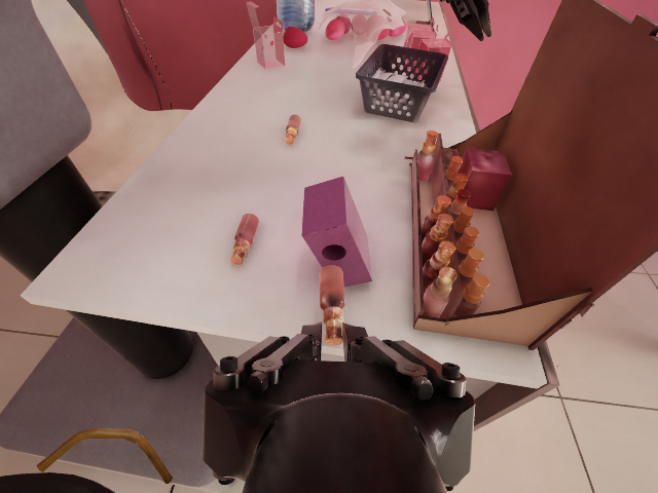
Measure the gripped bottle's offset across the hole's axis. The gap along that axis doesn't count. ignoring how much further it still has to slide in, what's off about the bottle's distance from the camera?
it's too far

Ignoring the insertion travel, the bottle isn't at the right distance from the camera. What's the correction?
Bring it closer to the camera.

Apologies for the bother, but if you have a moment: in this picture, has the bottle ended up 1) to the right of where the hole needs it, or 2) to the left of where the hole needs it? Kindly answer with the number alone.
2
